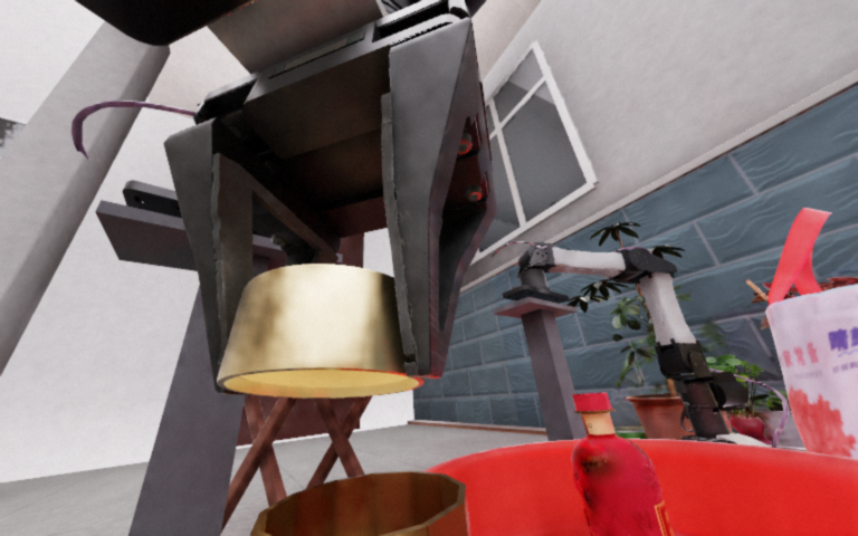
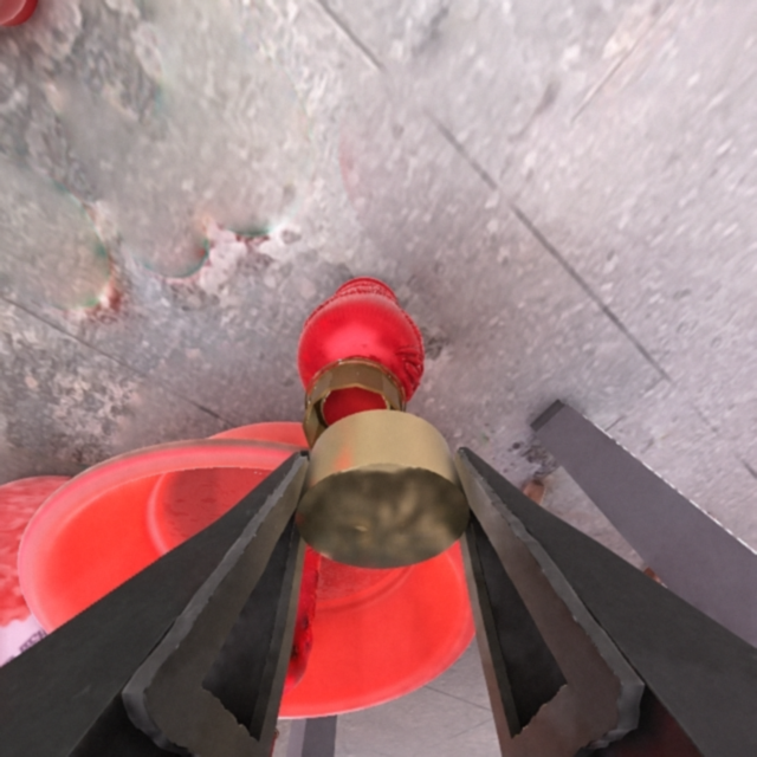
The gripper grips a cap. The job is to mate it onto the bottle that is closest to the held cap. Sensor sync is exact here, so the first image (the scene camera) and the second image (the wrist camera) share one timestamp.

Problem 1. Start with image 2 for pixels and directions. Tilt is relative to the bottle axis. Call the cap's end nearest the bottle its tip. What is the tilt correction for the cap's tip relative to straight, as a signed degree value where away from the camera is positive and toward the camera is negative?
+6°
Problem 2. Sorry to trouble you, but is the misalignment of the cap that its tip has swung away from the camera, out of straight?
No
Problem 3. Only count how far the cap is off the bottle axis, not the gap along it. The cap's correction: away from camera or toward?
Away from the camera.
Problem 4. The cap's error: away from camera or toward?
Toward the camera.
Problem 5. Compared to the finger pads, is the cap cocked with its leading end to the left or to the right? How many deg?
left, 1 degree
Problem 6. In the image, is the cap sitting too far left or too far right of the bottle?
Right
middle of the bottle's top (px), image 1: (367, 497)
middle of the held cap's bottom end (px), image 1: (330, 387)
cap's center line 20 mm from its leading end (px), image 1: (339, 312)
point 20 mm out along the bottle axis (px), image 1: (368, 392)
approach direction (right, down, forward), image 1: [0.08, 0.91, -0.41]
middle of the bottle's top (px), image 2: (353, 429)
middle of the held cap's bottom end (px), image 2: (380, 464)
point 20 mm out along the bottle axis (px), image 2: (350, 461)
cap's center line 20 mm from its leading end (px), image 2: (382, 517)
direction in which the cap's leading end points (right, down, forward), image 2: [-0.02, -0.51, 0.86]
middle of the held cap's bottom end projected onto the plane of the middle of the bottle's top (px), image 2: (379, 427)
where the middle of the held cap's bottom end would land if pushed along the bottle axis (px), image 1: (323, 497)
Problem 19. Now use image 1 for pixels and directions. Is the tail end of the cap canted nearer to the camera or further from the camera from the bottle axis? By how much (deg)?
further, 6 degrees
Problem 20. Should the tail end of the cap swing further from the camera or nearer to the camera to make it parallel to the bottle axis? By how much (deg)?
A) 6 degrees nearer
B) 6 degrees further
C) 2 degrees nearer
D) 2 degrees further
A
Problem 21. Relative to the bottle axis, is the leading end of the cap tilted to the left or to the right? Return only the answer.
left
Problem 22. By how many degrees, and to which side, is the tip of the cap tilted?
3° to the left
